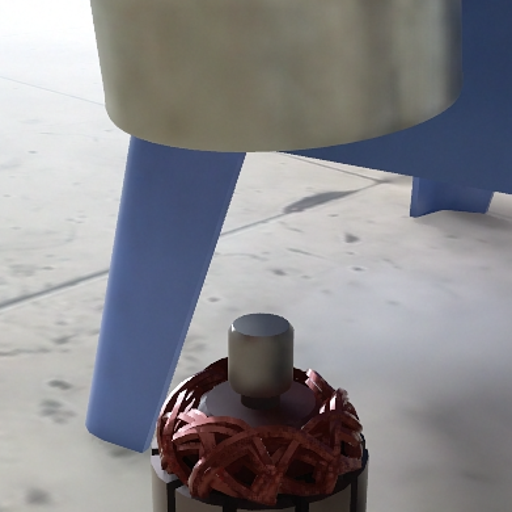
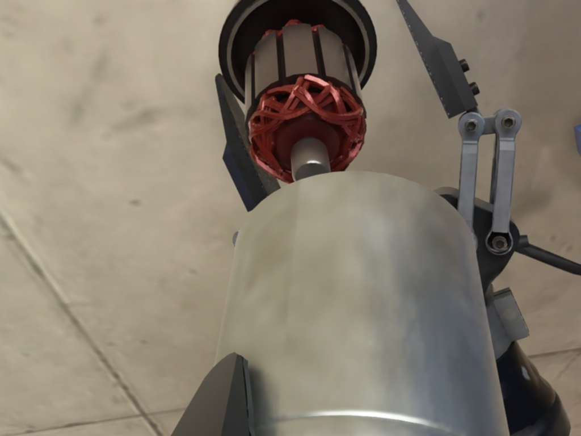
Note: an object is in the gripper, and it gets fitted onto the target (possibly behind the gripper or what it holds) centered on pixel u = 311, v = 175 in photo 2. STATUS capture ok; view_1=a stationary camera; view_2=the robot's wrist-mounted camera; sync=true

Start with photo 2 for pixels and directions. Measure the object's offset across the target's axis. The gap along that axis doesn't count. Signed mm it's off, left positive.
-7.8 mm
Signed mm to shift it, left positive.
7.8 mm
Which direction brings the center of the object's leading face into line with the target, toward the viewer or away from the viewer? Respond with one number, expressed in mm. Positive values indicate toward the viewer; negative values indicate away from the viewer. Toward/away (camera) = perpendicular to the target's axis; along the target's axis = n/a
-2.9
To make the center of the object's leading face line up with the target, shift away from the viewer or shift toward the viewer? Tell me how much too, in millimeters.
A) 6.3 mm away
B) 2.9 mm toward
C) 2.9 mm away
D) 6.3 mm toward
C
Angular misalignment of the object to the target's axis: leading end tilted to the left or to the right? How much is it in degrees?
right, 7°
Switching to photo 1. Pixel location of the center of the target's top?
(261, 324)
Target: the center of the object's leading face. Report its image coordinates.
(285, 91)
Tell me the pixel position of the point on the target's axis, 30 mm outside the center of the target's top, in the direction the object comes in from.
(262, 157)
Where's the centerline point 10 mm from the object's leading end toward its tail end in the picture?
(280, 31)
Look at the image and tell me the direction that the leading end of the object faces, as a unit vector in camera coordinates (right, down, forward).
[0.05, 0.88, 0.47]
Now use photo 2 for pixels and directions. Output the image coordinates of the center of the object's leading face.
(353, 262)
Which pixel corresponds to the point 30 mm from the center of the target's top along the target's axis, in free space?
(320, 248)
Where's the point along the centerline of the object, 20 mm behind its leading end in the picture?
(352, 327)
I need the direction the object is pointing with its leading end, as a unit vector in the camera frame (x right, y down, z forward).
[0.07, -0.69, 0.72]
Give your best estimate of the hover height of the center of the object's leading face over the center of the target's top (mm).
39.2 mm
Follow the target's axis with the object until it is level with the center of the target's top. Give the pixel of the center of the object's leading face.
(337, 164)
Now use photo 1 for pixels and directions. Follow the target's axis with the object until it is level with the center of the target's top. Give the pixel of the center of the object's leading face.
(282, 307)
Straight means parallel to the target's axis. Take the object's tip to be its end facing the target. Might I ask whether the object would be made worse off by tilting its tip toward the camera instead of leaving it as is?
No
